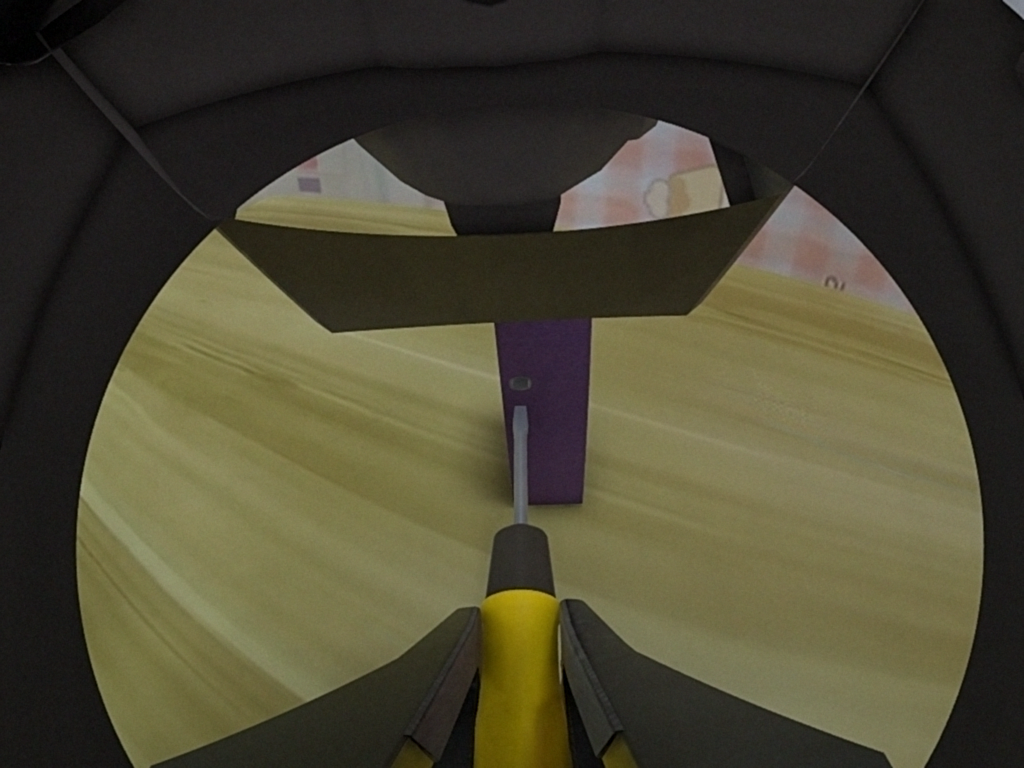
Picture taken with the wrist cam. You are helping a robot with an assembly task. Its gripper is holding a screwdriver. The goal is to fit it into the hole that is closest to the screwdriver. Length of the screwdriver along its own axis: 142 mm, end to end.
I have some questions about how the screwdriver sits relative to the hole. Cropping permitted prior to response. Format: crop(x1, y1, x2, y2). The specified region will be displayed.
crop(460, 350, 590, 480)
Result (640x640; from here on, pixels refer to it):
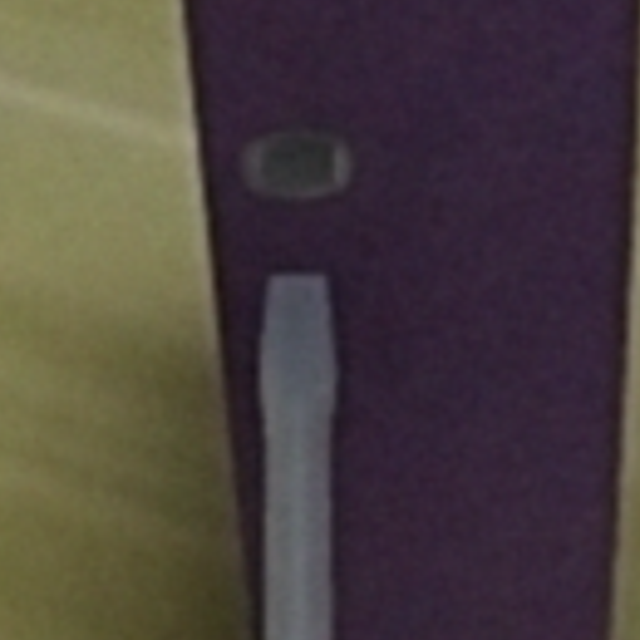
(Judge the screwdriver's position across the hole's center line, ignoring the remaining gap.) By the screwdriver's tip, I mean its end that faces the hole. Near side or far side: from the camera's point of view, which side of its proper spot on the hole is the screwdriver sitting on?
Far side
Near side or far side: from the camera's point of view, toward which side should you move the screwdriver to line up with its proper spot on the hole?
Near side
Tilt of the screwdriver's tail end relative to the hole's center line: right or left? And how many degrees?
Right, 1°
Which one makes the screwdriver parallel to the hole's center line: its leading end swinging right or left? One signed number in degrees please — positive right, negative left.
1
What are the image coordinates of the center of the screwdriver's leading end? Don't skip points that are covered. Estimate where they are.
(297, 279)
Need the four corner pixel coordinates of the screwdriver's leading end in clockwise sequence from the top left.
(267, 274), (327, 272), (327, 284), (268, 286)
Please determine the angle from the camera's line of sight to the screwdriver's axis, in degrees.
42°
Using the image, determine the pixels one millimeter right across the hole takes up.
16.3
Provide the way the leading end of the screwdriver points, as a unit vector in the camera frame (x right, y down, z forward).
[0.01, -0.64, 0.77]
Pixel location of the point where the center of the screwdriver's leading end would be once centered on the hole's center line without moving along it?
(295, 235)
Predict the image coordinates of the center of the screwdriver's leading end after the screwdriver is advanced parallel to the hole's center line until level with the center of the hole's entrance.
(298, 208)
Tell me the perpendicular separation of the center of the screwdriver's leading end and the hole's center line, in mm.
4 mm
